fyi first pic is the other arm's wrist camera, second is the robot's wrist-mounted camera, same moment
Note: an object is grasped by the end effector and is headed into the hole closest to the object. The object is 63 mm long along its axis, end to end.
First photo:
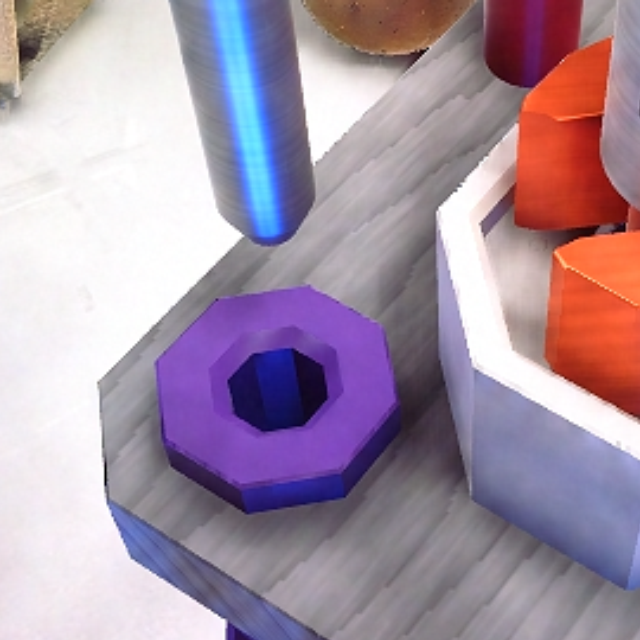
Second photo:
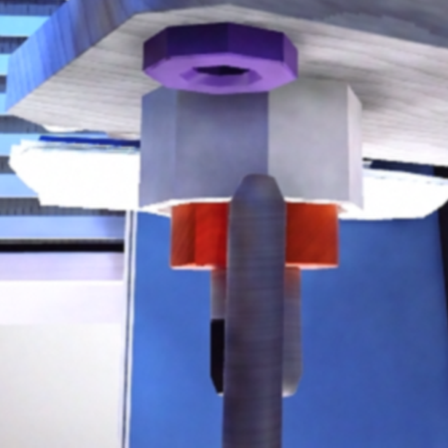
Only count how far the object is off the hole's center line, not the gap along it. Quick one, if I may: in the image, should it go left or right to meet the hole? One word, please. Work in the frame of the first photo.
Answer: left
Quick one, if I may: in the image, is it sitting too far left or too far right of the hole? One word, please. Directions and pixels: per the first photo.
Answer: right
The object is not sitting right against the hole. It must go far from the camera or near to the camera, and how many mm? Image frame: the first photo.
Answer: Near to the camera, by 4 mm.
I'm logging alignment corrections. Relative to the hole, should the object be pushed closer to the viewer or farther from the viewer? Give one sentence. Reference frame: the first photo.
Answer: It should be pushed closer to the viewer.
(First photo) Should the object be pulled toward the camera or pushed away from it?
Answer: pulled
